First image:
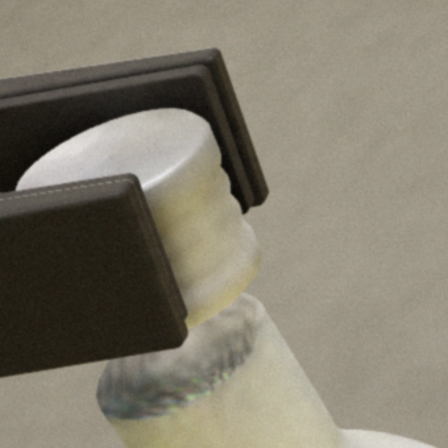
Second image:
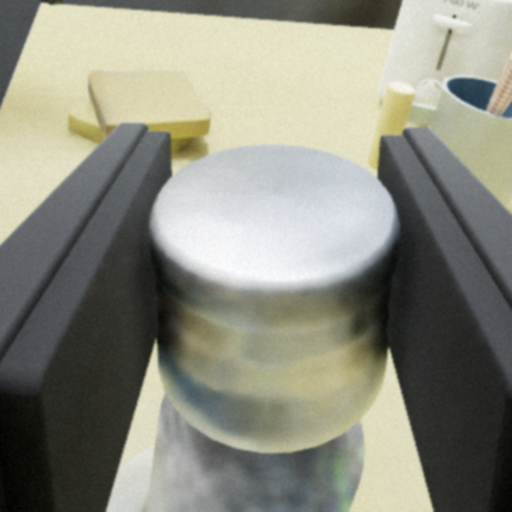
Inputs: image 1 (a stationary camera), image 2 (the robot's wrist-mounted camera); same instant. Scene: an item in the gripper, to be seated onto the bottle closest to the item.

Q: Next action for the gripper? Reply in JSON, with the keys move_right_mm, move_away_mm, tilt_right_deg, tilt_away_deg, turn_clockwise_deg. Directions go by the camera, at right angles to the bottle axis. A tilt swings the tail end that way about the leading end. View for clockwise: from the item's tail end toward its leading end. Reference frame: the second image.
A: {"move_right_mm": 1.0, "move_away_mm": -3.0, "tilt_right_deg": 9, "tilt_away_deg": -3, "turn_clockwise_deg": 0}
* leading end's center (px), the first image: (167, 297)
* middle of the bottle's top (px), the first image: (180, 356)
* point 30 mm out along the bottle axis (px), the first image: (76, 193)
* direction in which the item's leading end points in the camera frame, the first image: [0.36, 0.84, 0.40]
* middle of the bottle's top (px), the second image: (262, 422)
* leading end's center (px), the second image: (272, 347)
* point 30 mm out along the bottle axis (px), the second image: (306, 241)
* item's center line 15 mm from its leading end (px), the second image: (274, 249)
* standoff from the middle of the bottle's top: 9.8 mm
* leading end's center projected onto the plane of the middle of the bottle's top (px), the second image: (260, 398)
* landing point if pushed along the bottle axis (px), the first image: (200, 349)
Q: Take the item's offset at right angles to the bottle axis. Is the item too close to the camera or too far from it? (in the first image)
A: Too close
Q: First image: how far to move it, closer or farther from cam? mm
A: farther, 1.4 mm
